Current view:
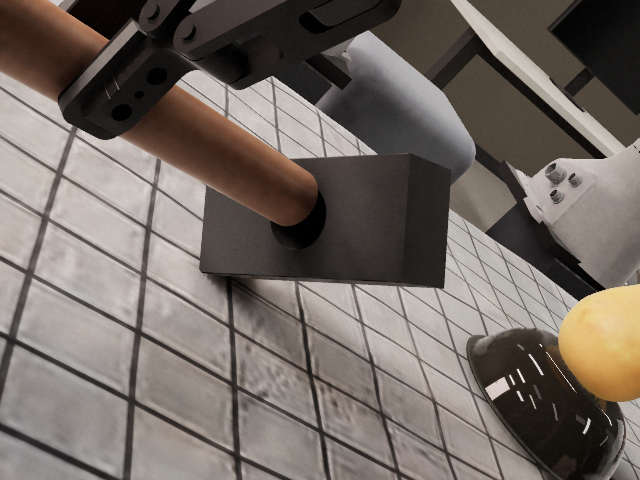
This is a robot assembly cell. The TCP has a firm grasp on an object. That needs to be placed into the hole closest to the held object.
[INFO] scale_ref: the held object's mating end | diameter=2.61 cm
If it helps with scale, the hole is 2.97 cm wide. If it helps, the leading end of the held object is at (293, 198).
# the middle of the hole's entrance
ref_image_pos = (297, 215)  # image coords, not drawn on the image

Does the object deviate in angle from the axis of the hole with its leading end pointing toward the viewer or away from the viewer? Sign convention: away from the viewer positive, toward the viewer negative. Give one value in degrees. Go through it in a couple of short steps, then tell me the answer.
Leading end at (293, 198)
50 mm back along its center line: (220, 153)
If it were straight, that would be at (218, 179)
The difference has a component of 5.9 px away from the viewer
At about 1.96 px/mm, that's 5.9 / 1.96 = 3.0 mm
Its tail end leans asin(3.0 / 50) = 3° that way, so its leading end points toward the viewer
Answer: -3
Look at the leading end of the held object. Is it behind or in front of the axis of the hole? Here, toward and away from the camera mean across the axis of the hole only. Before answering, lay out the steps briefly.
Leading end at (293, 198), hole at (297, 215)
Gap along the axis ≈ 3.0 mm
Pushed straight in, it lands at (297, 199)
Its miss has a component of 3.7 px away from the viewer
Scale that way ≈ 1.87 px/mm
Offset = 3.7 / 1.87 = 2.0 mm
Answer: Behind
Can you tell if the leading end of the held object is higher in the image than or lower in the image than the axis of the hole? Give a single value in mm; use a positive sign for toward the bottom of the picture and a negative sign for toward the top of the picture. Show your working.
Leading end at (293, 198), hole at (297, 215)
Gap along the axis ≈ 3.0 mm
Pushed straight in, it lands at (297, 199)
Its miss has a component of 15.8 px toward the top of the picture
Scale that way ≈ 2.31 px/mm
Offset = 15.8 / 2.31 = 6.8 mm
Answer: -6.8
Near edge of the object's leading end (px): (316, 203)
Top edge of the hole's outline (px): (305, 182)
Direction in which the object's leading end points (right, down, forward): [0.54, 0.31, 0.78]
